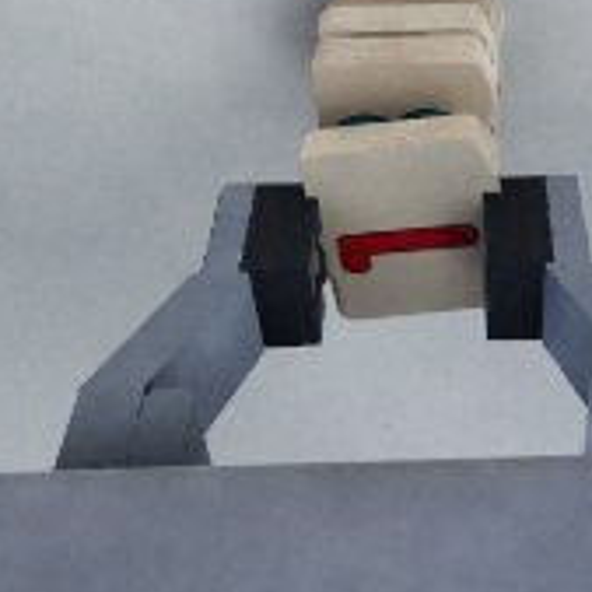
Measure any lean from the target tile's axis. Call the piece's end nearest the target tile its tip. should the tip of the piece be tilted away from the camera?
no
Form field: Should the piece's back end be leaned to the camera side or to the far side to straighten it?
The back end should be leaned 7.8° to the far side.
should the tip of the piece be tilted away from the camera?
no
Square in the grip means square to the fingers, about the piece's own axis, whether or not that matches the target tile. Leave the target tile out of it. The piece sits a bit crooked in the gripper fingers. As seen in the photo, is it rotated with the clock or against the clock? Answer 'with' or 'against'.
against
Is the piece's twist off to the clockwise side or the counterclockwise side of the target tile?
counterclockwise
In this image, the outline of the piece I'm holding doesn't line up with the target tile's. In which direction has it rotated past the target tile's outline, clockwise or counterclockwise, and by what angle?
Counterclockwise, 5.7°.
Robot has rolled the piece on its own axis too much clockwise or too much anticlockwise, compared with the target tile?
anticlockwise
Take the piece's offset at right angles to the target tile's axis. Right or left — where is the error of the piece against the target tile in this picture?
Right
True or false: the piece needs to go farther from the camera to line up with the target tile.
False
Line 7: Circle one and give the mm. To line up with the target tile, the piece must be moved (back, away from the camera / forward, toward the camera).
Forward, toward the camera, 4 mm
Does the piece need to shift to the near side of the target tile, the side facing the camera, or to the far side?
near
